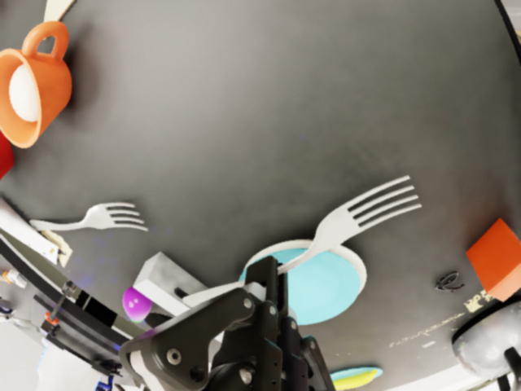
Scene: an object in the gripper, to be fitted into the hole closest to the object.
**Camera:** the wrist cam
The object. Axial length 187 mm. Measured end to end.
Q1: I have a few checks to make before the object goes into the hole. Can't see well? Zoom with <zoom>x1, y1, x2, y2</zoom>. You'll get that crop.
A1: <zoom>140, 250, 240, 350</zoom>
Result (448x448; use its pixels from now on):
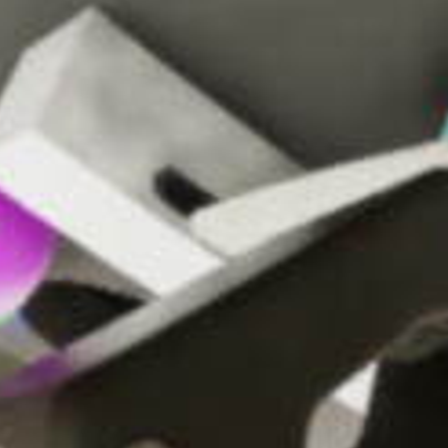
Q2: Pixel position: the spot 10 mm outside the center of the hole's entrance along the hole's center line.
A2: (235, 197)
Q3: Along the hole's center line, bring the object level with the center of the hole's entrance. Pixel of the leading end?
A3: (205, 242)
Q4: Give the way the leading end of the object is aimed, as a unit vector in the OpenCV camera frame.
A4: [-0.77, 0.49, 0.42]
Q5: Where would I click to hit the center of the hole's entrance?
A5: (203, 209)
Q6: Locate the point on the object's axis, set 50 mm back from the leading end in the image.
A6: (396, 168)
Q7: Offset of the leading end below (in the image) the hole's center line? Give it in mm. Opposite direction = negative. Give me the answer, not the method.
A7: 6
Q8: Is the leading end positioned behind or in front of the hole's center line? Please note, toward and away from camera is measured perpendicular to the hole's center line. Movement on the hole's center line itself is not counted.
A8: In front
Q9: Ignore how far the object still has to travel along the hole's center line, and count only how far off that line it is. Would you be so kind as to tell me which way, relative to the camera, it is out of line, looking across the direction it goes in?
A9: Toward the camera
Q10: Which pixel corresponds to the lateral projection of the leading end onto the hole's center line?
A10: (208, 207)
